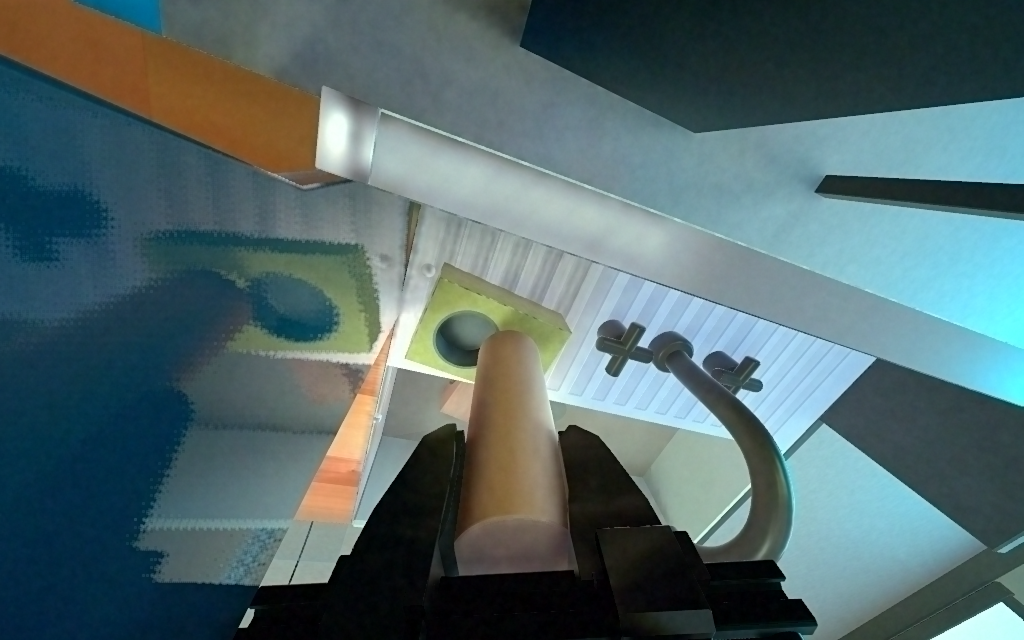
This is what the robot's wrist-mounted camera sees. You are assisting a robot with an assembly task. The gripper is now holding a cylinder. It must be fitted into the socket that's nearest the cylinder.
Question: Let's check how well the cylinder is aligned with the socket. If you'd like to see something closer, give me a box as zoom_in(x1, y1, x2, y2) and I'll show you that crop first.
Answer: zoom_in(380, 230, 790, 640)
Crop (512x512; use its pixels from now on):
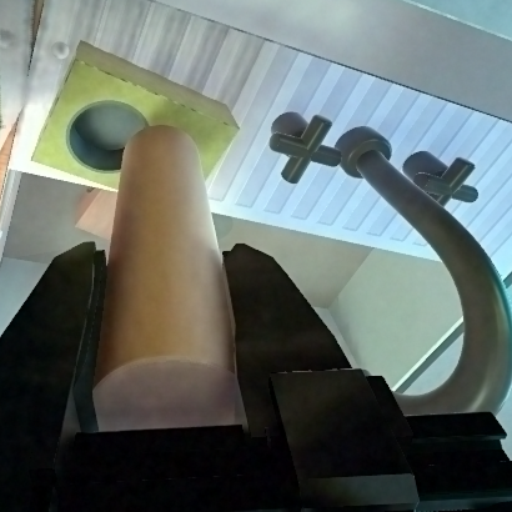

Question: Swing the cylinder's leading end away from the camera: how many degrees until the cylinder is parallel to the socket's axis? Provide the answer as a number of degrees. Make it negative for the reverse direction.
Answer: -4

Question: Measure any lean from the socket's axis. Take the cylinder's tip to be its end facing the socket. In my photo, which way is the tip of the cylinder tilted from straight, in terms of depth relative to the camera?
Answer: Away from the camera

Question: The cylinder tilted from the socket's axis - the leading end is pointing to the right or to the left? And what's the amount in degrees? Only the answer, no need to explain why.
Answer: Right, 4 deg

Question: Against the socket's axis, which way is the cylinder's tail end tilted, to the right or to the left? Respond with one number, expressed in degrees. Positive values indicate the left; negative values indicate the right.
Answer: 4

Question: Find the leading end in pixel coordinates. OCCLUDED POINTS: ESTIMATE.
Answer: (161, 159)

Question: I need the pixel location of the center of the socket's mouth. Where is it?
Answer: (109, 138)

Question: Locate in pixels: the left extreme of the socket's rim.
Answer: (69, 141)

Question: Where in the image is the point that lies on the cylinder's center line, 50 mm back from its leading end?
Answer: (164, 253)

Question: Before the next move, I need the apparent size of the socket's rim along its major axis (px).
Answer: 79 px

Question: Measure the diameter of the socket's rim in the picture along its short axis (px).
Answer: 67 px

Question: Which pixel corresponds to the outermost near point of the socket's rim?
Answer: (105, 103)

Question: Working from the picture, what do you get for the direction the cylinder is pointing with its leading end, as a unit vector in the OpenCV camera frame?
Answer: [-0.03, -0.40, 0.92]

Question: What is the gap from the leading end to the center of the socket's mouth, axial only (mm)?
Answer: 17.9 mm

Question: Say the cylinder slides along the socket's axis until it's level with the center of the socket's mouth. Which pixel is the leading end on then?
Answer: (156, 135)
